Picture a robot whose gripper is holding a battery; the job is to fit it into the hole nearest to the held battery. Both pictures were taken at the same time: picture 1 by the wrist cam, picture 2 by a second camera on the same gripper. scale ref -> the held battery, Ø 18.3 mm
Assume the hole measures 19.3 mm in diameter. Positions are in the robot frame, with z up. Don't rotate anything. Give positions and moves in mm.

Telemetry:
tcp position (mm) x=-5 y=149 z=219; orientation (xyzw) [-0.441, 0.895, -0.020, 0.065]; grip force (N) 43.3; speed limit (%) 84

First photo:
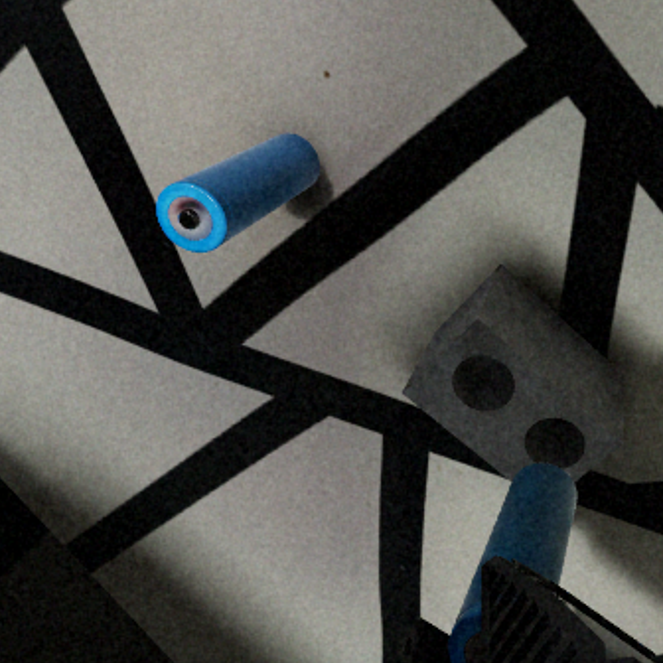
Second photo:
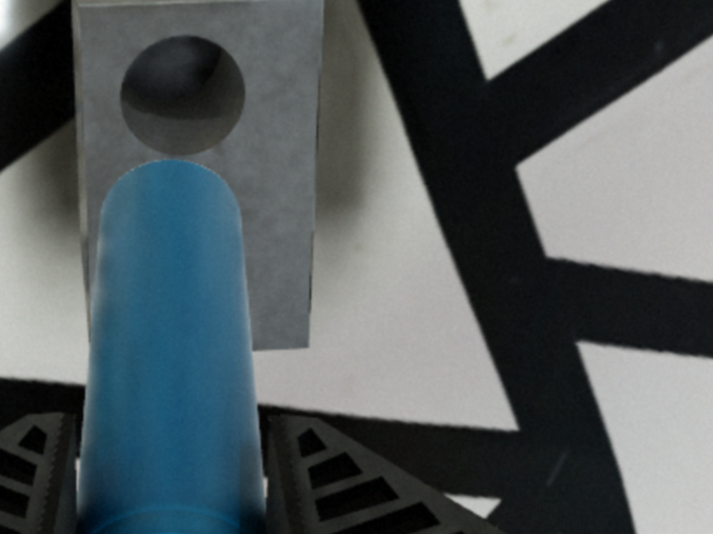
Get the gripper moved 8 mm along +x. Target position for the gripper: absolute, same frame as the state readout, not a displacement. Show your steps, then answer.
Now at x=-5 y=149 z=219
Move by x=8 y=0 z=0
x: -5 + 8 = 3
y: 149 + 0 = 149
z: 219 + 0 = 219
So: x=3 y=149 z=219
